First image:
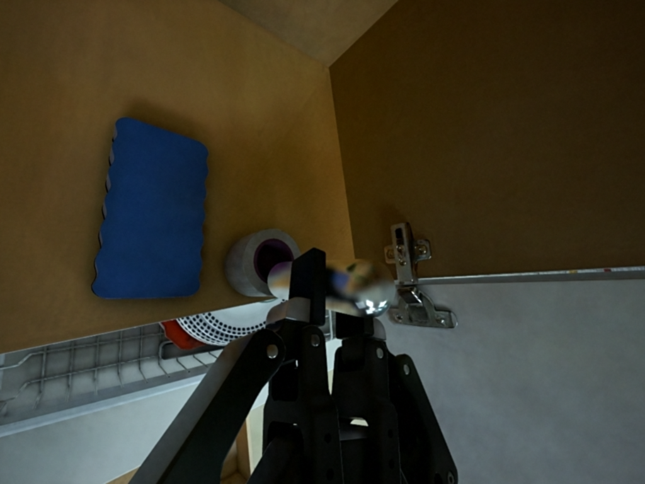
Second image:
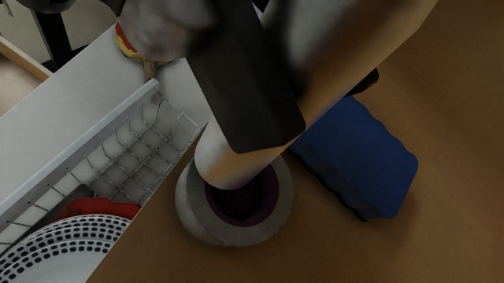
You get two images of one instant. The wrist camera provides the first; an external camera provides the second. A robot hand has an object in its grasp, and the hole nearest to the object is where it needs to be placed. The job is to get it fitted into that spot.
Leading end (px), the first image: [283, 280]
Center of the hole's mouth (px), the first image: [275, 261]
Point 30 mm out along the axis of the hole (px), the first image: [299, 257]
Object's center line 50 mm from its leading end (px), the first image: [324, 283]
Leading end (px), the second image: [225, 160]
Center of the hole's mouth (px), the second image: [243, 186]
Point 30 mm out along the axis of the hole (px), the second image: [272, 172]
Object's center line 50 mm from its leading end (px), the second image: [278, 90]
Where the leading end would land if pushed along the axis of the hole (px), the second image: [218, 166]
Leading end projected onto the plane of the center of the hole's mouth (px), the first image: [276, 280]
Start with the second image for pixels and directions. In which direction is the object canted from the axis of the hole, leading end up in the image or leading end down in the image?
Down
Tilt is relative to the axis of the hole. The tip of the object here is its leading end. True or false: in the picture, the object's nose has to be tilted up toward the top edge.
True
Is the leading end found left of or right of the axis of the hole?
Left
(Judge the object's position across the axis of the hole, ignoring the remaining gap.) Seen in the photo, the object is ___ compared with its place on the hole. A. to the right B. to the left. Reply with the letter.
B
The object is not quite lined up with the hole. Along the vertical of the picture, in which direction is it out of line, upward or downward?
Upward
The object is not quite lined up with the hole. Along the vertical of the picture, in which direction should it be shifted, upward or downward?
Downward
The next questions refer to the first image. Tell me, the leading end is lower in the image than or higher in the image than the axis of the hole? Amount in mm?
Lower, 14.2 mm
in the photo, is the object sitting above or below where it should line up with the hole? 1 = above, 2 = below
2
